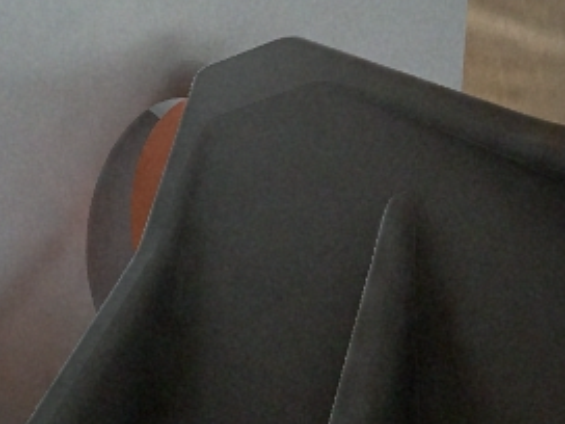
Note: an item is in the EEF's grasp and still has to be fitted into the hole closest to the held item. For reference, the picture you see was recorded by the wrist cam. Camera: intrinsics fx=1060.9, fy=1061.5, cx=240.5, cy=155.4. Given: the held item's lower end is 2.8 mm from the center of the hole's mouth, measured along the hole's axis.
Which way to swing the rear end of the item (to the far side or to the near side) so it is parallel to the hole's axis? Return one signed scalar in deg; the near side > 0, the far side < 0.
-1
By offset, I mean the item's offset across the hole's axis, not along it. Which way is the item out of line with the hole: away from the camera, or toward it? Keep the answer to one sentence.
It is out of line away from the camera.
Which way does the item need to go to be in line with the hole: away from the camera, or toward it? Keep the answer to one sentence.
It needs to go toward the camera.
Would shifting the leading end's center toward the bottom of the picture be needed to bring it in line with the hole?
yes
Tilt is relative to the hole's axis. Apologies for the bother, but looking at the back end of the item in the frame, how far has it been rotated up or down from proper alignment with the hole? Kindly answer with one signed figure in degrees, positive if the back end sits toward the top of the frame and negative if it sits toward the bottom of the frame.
+3°
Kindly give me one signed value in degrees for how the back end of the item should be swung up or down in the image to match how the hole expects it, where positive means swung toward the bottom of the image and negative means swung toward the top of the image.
+3°
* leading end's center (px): [211, 212]
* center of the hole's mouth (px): [182, 234]
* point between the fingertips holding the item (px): [310, 136]
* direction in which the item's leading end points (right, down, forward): [-0.80, 0.02, 0.60]
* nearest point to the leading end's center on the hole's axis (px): [201, 236]
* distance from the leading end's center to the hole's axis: 3.2 mm
